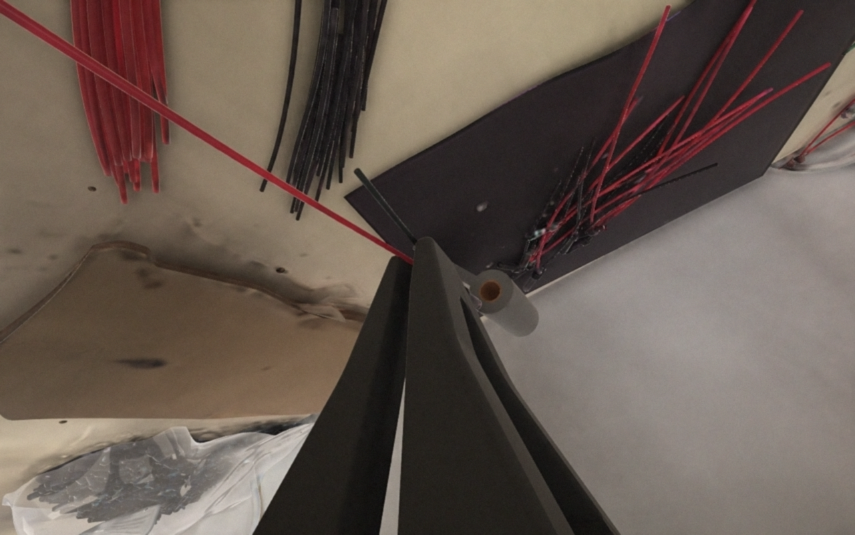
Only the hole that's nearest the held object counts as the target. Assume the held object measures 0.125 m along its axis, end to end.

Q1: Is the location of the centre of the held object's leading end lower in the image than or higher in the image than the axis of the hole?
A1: lower

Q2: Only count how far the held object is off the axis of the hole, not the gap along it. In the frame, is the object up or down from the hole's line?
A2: It's down from the line in the frame.
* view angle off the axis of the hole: 27°

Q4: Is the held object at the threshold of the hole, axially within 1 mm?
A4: no
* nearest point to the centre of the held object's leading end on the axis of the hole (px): (479, 280)

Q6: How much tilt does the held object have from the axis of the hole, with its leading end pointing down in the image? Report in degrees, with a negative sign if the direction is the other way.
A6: -1

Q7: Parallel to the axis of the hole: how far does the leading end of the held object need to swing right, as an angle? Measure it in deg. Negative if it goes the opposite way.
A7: -1
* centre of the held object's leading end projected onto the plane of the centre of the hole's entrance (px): (488, 313)
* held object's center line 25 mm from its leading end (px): (442, 281)
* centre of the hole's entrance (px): (490, 291)

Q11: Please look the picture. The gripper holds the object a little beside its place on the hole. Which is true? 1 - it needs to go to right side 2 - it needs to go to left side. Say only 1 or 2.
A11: 1

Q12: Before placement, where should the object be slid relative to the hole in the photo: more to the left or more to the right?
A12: It should be slid more to the right.
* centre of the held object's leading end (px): (477, 305)
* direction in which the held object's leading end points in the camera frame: [0.49, 0.34, 0.80]
